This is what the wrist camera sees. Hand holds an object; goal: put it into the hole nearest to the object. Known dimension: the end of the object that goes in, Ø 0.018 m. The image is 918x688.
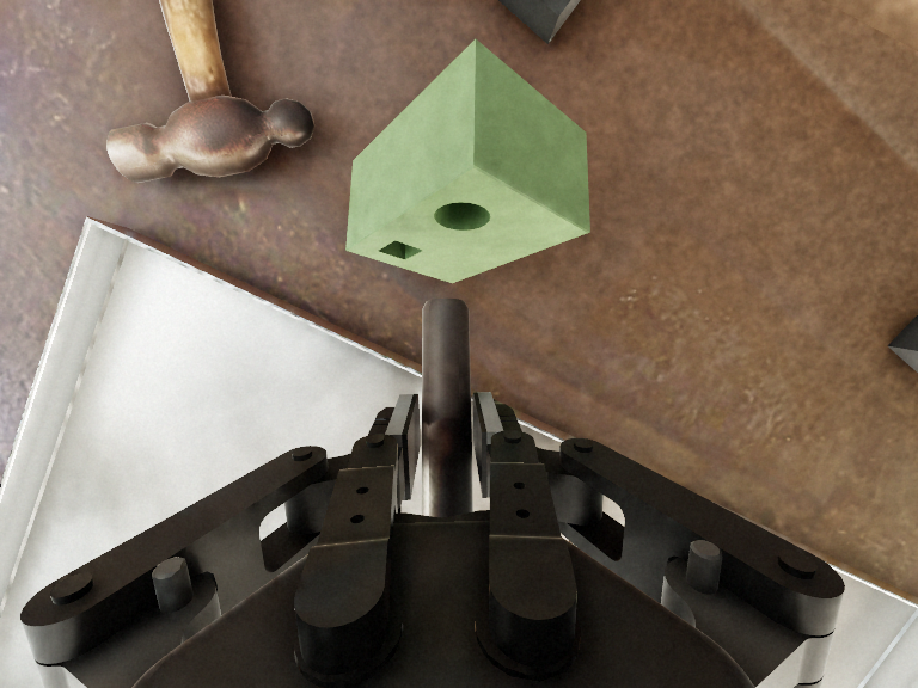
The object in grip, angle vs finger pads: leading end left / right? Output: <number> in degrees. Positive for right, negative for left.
0.8
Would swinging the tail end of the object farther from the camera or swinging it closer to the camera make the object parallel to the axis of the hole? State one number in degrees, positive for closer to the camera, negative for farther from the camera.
4.7
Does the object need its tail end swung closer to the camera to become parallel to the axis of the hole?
yes
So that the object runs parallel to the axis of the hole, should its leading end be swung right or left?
right
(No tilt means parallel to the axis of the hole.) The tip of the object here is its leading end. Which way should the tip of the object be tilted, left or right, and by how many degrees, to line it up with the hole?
Right, 2.1 degrees
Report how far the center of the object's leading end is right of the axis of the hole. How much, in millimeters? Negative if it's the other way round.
-5.5
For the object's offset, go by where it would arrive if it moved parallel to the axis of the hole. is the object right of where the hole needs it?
no
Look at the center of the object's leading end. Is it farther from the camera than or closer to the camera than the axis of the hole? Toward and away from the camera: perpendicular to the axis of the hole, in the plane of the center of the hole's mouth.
farther
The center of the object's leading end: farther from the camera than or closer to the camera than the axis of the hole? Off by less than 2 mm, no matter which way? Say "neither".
farther
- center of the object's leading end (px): [445, 302]
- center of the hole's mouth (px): [462, 217]
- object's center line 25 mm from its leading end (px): [446, 367]
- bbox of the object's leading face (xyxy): [424, 297, 467, 306]
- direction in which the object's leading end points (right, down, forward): [-0.01, -0.99, 0.11]
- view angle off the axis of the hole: 61.9 deg
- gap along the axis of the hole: 30.0 mm
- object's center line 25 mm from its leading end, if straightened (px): [443, 367]
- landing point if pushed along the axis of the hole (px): [447, 229]
